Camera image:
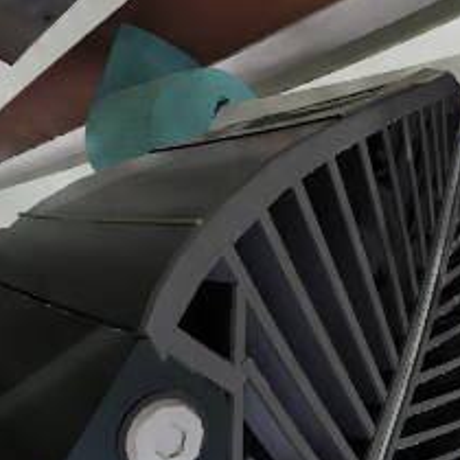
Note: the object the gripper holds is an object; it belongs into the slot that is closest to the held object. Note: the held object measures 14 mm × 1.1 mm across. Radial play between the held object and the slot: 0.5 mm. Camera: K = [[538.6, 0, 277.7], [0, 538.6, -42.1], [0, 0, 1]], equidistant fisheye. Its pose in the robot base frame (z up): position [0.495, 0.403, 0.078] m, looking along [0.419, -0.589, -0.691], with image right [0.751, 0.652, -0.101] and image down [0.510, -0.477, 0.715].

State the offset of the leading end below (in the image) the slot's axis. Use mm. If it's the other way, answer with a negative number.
0.1
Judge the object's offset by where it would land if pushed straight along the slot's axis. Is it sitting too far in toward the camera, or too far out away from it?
Too far in toward the camera
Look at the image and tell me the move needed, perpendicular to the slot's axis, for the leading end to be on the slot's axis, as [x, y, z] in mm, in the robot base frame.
[4.4, 0.5, -2.4]
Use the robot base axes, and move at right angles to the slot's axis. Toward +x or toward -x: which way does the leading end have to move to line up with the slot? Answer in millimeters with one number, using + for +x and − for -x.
4.4
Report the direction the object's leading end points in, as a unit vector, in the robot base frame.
[-0.12, -0.98, -0.14]
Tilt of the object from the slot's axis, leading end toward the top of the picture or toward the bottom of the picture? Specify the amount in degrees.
Down, 0.1°
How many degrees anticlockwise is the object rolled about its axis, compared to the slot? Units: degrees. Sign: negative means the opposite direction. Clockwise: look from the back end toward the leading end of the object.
-21.3
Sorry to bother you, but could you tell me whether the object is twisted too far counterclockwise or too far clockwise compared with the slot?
Clockwise
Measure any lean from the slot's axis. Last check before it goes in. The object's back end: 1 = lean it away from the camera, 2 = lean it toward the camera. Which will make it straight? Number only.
2
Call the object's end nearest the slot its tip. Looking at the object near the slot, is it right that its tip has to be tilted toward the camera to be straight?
No
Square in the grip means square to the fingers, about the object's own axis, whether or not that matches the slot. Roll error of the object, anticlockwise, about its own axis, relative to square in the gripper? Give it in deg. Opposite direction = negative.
-0.7
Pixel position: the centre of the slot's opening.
(213, 133)
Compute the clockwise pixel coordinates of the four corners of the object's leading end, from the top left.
(222, 105), (225, 109), (185, 167), (181, 163)
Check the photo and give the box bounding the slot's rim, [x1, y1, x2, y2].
[197, 94, 229, 173]
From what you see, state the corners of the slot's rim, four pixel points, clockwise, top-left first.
(219, 94), (229, 99), (206, 173), (197, 169)
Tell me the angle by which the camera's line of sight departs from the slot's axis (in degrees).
31.8°
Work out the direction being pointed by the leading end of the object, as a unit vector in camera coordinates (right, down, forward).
[-0.72, 0.31, 0.63]
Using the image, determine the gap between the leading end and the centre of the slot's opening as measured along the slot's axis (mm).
5.1 mm
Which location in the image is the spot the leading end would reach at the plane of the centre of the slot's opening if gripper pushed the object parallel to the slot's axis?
(190, 136)
